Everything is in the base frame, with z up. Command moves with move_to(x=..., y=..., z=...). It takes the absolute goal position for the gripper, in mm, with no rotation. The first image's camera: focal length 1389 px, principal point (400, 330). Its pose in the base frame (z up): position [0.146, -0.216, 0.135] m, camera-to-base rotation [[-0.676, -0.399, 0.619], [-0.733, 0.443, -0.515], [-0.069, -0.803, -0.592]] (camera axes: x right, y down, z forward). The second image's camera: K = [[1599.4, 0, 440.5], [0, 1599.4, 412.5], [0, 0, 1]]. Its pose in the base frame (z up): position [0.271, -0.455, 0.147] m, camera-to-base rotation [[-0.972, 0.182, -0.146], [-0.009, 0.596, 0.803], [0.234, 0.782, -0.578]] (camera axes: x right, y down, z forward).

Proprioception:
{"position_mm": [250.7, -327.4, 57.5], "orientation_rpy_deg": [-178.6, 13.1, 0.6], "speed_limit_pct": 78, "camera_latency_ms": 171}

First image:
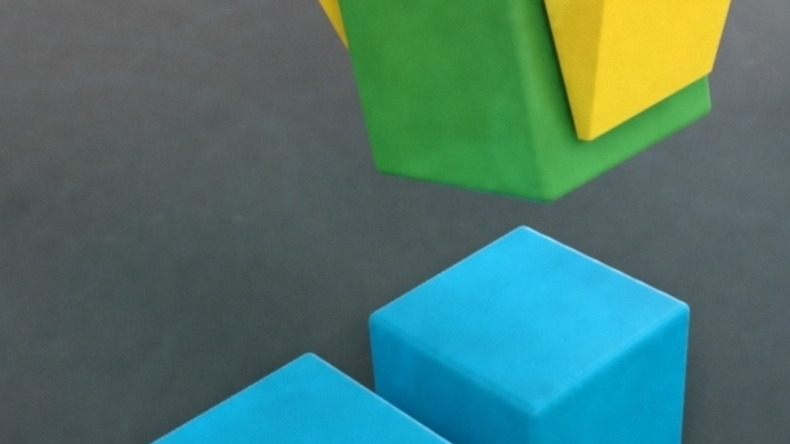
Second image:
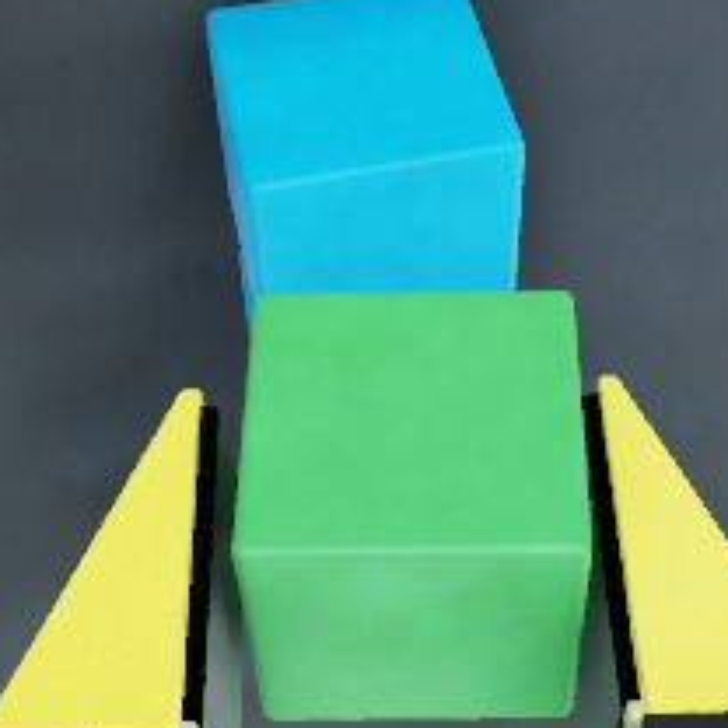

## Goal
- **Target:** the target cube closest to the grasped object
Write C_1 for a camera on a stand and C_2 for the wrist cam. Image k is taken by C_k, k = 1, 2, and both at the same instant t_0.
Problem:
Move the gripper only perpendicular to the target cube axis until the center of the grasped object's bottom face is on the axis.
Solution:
move_to(x=248.8, y=-322.3, z=57.5)
